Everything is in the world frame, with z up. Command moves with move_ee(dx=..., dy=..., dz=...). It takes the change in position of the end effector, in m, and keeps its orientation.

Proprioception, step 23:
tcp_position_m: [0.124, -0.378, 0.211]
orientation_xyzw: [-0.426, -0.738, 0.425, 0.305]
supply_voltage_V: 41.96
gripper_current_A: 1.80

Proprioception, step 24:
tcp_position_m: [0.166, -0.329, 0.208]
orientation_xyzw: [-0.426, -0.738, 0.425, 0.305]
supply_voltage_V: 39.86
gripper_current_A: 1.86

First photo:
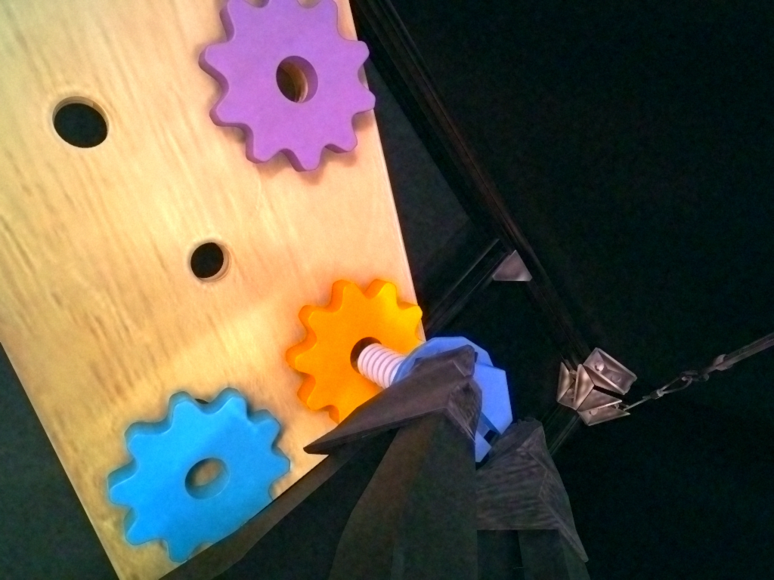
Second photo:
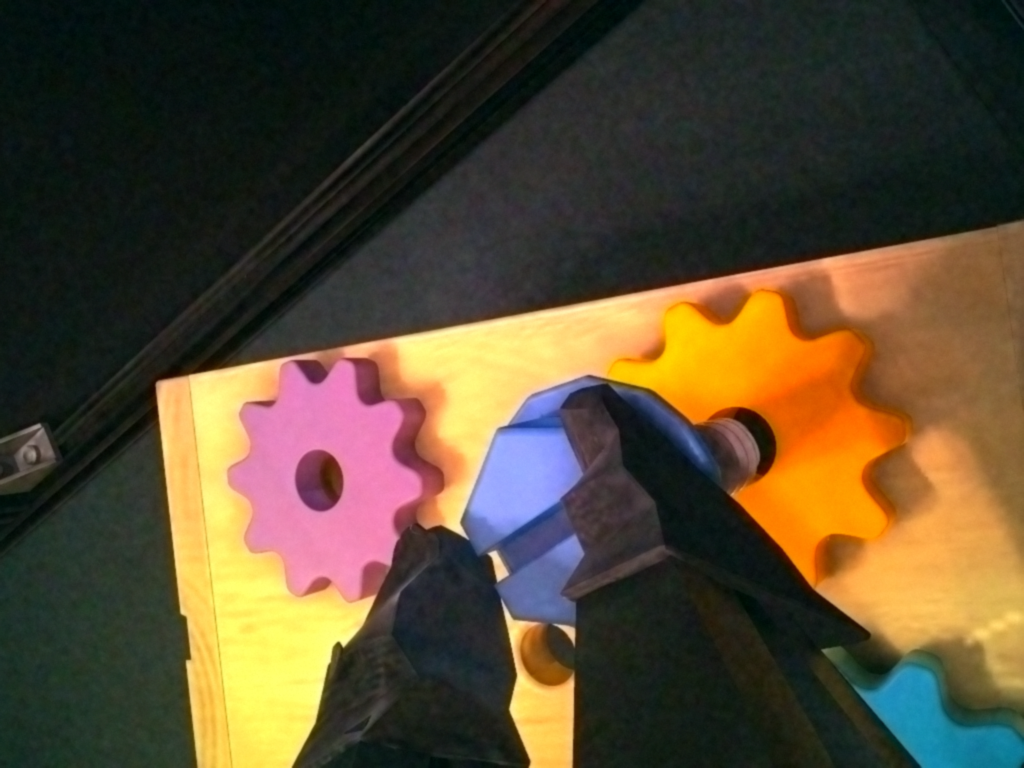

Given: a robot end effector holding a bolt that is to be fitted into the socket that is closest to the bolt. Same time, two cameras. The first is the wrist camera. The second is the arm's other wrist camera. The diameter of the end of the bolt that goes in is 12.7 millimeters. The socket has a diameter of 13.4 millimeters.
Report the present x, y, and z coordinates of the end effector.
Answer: [0.166, -0.329, 0.208]
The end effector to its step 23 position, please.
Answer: move_ee(dx=-0.042, dy=-0.049, dz=0.003)
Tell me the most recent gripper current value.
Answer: 1.86 A
